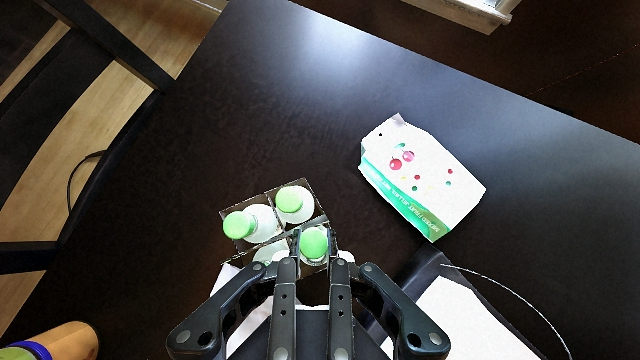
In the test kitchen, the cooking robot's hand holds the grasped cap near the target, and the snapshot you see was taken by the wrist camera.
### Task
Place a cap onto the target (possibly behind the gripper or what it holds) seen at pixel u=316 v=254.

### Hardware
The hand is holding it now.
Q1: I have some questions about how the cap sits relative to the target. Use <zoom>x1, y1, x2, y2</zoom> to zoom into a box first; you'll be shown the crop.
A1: <zoom>250, 190, 350, 290</zoom>
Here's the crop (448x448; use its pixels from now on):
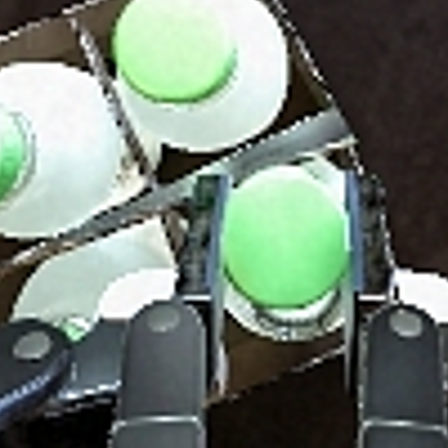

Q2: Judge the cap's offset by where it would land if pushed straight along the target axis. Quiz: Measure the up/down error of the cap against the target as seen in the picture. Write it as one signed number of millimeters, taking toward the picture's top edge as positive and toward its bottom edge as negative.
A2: +12.3 mm

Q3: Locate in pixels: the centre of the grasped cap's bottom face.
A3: (285, 230)

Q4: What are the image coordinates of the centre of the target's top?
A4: (295, 291)

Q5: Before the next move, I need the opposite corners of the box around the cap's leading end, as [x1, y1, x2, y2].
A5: [222, 166, 347, 296]

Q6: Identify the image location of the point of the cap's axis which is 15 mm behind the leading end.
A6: (284, 238)

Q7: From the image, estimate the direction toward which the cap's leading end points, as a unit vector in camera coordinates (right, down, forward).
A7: [-0.03, 0.20, 0.98]

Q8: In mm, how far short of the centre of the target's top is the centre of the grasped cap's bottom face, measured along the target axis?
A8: Hard to tell from nearly end-on: probably 0 to 11 mm. A look from the side would settle it.

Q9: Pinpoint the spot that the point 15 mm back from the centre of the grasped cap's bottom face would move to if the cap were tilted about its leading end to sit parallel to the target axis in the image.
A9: (284, 239)

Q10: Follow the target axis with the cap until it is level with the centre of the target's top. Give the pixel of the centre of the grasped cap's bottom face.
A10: (285, 228)
